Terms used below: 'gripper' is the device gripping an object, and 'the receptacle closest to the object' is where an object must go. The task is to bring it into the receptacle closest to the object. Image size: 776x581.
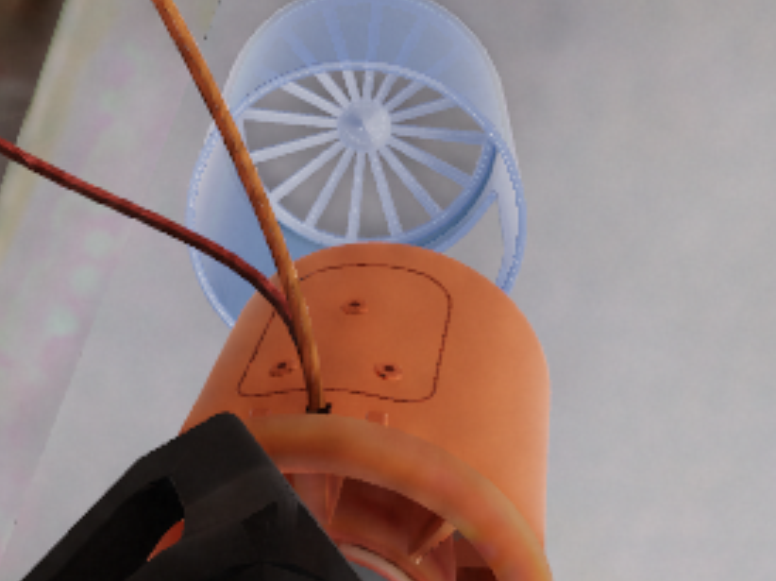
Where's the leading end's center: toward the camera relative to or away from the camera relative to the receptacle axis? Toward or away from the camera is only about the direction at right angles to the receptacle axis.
away

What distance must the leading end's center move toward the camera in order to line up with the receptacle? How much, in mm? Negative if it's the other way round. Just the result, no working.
12.5

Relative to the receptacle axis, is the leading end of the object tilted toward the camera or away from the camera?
toward

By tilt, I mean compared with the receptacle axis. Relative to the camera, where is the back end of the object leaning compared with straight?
Away from the camera

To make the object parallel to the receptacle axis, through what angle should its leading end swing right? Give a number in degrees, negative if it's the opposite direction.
-7

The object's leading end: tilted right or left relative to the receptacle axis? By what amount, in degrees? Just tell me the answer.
7° right
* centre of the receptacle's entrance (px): (356, 230)
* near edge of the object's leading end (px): (393, 240)
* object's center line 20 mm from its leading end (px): (366, 462)
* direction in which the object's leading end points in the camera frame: [0.16, -0.59, 0.79]
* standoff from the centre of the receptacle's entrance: 30.6 mm
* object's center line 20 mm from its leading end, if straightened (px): (385, 451)
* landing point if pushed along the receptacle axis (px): (389, 302)
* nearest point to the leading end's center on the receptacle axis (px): (349, 308)
